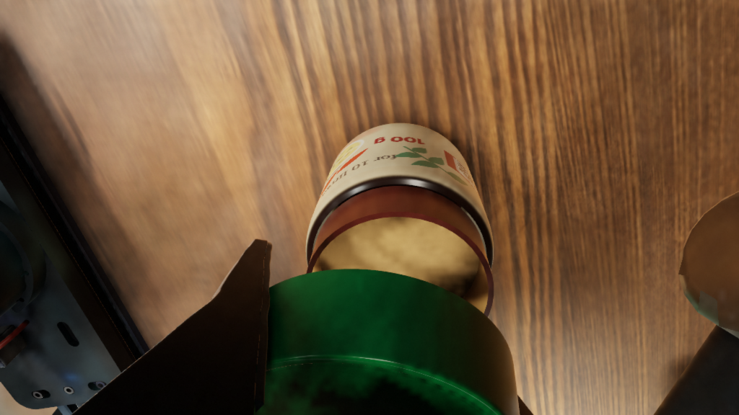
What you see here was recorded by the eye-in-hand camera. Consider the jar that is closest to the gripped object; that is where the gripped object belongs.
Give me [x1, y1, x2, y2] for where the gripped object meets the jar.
[230, 25, 620, 415]
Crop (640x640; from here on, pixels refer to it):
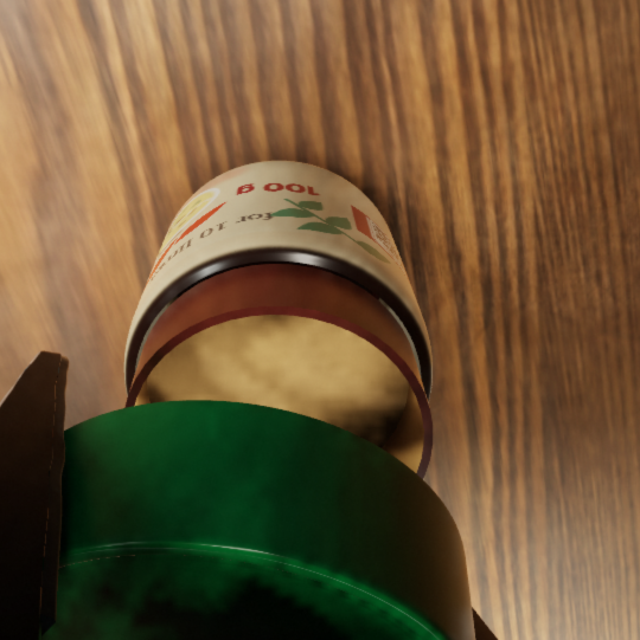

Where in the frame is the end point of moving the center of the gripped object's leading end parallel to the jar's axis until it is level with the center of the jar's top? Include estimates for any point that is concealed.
(240, 422)

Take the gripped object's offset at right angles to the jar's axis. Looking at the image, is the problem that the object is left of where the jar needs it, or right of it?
It's left of it.

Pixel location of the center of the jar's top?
(275, 443)

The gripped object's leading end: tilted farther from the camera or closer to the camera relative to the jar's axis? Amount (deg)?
closer, 10°

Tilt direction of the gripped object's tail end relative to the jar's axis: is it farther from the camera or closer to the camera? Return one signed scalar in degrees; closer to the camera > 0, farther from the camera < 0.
-10

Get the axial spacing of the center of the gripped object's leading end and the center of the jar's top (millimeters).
36.4 mm

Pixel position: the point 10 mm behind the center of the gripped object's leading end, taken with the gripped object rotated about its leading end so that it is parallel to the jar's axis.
(223, 622)

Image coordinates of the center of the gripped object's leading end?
(227, 566)

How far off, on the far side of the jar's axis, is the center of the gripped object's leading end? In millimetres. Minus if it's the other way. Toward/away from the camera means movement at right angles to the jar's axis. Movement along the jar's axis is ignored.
-4.6

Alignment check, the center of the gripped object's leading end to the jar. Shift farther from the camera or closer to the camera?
farther

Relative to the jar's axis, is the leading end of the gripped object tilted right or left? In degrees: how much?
right, 3°

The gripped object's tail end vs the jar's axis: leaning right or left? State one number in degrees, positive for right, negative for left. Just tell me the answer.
-3

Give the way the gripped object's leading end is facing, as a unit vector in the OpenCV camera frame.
[0.11, -0.59, 0.80]
